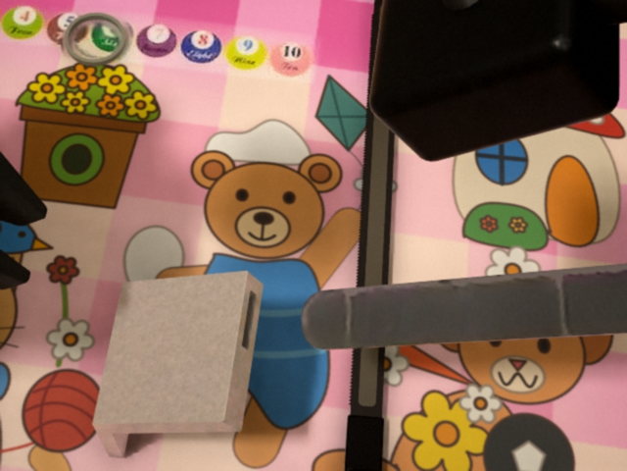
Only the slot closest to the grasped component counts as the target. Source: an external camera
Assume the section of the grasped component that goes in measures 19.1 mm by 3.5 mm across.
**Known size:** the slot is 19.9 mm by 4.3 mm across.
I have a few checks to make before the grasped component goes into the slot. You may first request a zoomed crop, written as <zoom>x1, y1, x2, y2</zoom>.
<zoom>210, 121, 560, 471</zoom>
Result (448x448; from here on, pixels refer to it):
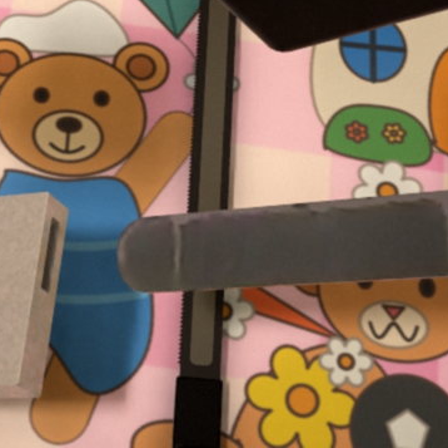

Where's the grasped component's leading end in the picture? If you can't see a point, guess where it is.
[119, 256]

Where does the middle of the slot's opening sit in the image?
[50, 254]

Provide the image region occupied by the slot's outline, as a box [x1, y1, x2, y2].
[40, 216, 60, 293]

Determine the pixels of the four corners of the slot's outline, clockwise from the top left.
[52, 216], [60, 222], [49, 293], [40, 288]

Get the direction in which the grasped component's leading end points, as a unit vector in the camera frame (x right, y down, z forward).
[-0.89, 0.10, 0.45]

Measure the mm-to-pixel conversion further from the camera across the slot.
1.9

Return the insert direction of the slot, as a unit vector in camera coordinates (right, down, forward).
[-0.89, 0.10, 0.44]

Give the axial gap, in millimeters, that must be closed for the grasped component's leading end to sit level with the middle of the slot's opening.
19 mm

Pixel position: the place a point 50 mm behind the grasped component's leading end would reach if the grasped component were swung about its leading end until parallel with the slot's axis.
[305, 243]

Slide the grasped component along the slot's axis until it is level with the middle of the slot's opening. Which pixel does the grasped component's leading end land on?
[55, 260]

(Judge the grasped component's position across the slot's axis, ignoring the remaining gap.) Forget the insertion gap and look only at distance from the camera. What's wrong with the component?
Too far from the camera.

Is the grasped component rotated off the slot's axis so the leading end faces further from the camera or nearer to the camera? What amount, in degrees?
Further, 1°

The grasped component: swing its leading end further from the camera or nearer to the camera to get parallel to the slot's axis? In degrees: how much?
Nearer, 1°

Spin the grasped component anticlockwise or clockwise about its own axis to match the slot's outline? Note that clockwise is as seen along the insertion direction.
Clockwise

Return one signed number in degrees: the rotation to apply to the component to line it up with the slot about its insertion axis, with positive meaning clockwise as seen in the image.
15
